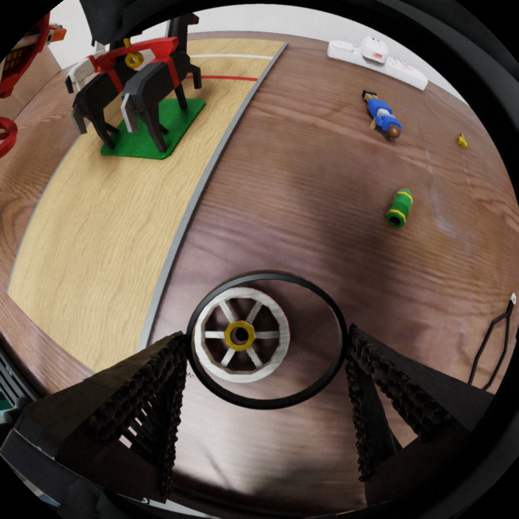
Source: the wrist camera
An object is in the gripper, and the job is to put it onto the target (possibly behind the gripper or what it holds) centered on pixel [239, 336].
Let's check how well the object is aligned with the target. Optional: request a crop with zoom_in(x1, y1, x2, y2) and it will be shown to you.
zoom_in(140, 190, 400, 450)
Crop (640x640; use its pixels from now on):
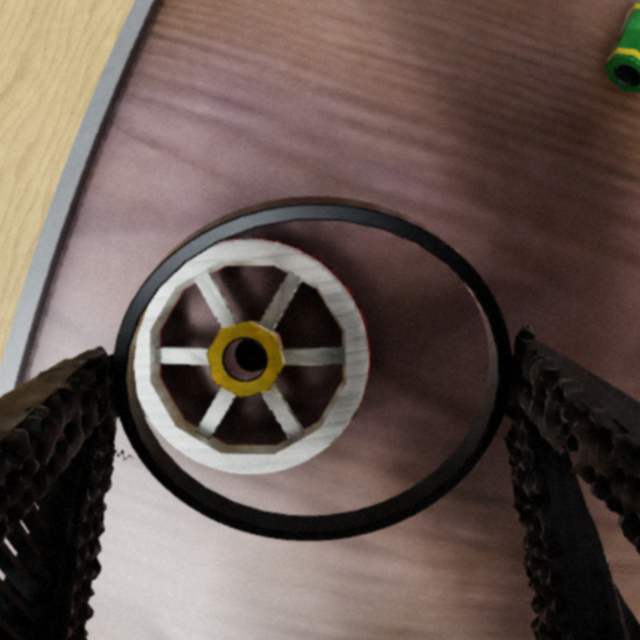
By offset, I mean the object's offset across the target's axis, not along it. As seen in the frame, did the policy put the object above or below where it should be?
Below
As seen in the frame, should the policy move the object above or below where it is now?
Above
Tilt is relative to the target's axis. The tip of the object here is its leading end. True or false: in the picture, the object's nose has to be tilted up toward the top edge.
False
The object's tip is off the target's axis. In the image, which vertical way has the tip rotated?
Up
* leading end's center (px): (313,387)
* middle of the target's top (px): (245,360)
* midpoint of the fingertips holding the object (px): (313,377)
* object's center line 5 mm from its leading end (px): (314,401)
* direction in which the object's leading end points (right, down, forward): [0.00, -0.15, 0.99]
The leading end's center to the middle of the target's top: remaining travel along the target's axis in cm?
Unclear from nearly end-on: probably 3.30 to 4.90 cm. A side view would settle it.
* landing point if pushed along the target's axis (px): (309,368)
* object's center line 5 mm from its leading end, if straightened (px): (313,390)
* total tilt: 25°
